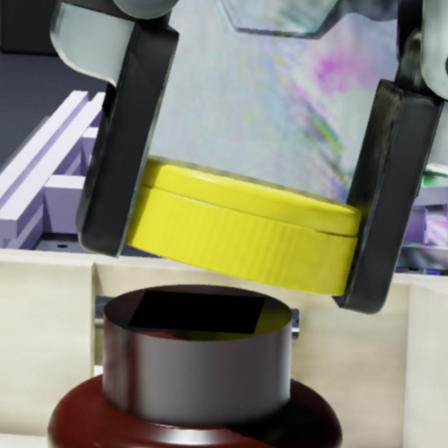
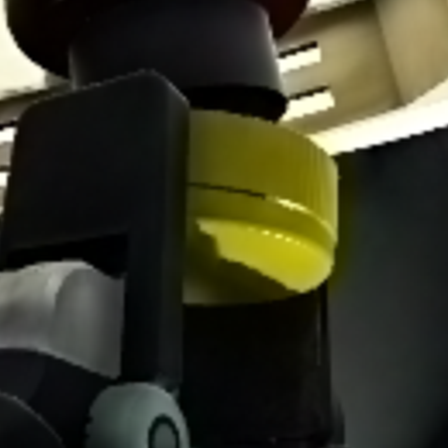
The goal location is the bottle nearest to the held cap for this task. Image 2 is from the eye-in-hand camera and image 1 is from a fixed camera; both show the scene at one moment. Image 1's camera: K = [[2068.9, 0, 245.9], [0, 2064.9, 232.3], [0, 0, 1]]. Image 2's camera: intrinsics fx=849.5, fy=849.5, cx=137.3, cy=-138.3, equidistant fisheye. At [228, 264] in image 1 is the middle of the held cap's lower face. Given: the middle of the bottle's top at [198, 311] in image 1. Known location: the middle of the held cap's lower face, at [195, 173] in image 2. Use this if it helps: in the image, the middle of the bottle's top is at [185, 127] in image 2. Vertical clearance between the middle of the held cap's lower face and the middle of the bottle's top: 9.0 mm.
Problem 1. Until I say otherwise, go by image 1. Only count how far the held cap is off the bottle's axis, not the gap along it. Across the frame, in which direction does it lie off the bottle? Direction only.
right

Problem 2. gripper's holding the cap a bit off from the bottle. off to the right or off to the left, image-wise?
to the right

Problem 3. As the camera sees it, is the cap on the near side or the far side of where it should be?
the near side

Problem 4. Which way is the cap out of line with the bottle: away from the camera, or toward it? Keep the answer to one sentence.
It is out of line toward the camera.

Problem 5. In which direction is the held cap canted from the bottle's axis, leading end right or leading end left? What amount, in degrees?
13° left

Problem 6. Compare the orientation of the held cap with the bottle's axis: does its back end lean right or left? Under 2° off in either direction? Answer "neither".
Right

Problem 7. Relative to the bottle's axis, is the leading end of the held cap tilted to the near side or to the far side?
Near side

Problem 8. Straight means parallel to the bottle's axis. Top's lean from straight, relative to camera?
11° away from the camera.
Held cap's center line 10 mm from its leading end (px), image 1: [243, 207]
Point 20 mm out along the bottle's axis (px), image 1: [201, 197]
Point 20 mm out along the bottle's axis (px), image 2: [208, 254]
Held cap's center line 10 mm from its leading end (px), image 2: [188, 238]
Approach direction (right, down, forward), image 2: [-0.15, -0.78, 0.60]
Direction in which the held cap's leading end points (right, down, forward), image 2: [0.12, -0.71, 0.69]
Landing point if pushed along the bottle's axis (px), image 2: [184, 115]
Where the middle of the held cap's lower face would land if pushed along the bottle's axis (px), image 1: [227, 315]
